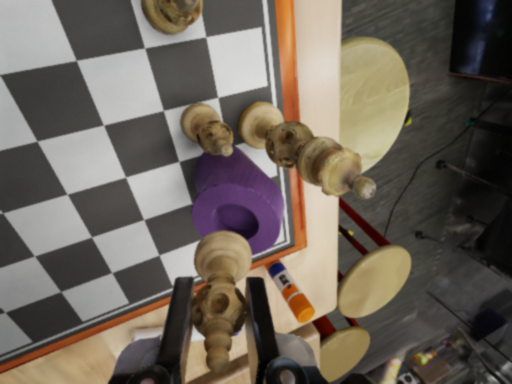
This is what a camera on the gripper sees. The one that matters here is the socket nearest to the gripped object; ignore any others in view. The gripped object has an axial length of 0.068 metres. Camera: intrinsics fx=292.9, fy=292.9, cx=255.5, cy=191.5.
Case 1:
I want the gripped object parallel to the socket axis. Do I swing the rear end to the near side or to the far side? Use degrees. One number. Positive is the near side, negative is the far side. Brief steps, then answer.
If it were straight, the gripped object would be seen about 49° from end-on
It's seen about 30° from end-on
Its rear end leans 49 - 30 = 19° to the near side, so its leading end points to the far side
=> -19
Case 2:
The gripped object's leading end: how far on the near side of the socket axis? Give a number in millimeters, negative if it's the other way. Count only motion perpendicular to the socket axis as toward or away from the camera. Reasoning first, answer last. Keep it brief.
Leading end at (223, 253), socket at (234, 223)
Gap along the axis ≈ 36.9 mm
Pushed straight in, it lands at (240, 211)
Its miss has a component of 13.0 px to the near side
Scale that way ≈ 1.18 px/mm
Offset = 13.0 / 1.18 = 11.0 mm
=> 11.0
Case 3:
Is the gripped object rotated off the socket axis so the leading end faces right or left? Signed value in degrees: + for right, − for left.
-9
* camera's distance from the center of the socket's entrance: 19.2 cm
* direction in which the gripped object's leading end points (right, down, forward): [-0.07, -0.31, 0.95]
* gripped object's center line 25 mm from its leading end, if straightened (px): (207, 292)
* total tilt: 22 deg
